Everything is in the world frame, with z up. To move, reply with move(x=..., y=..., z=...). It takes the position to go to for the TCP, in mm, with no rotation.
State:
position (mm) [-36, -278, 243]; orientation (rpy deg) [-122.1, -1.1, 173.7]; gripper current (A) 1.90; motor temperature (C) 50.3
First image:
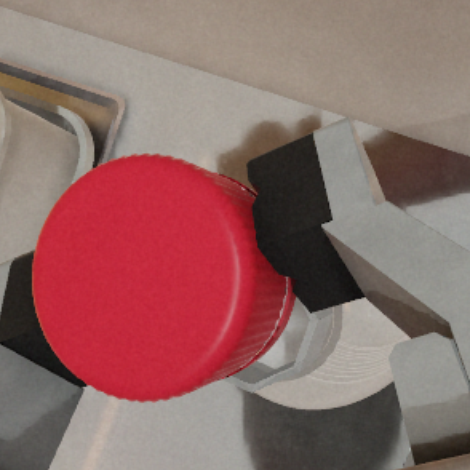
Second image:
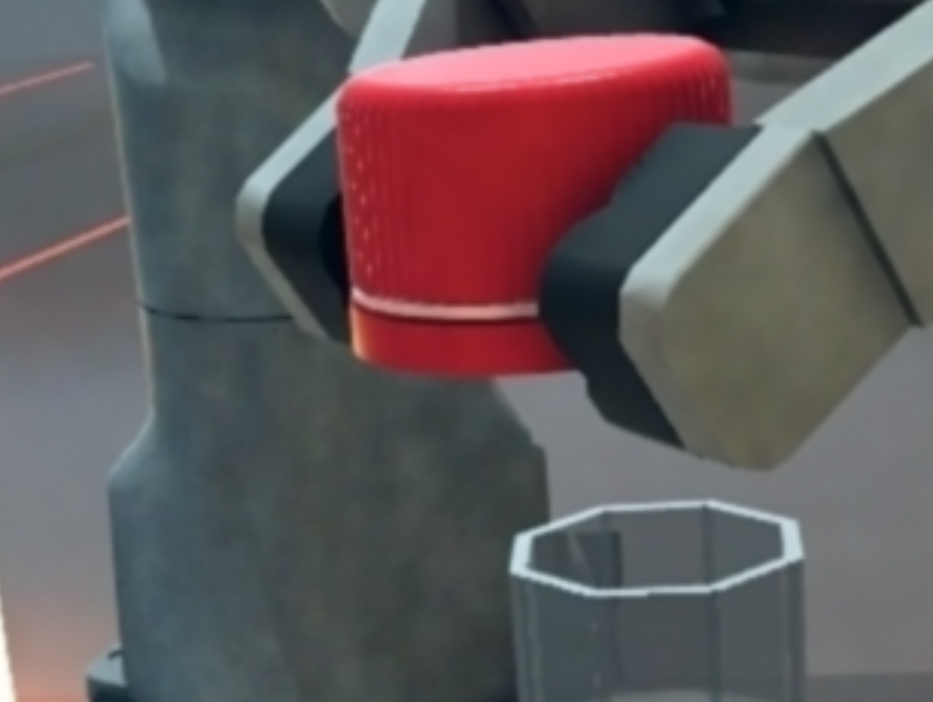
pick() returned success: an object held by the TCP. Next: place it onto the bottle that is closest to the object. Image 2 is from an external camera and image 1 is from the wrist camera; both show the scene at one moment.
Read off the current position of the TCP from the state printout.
[-36, -278, 243]
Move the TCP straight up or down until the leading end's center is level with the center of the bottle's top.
move(x=-36, y=-278, z=223)
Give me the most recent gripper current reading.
1.90 A
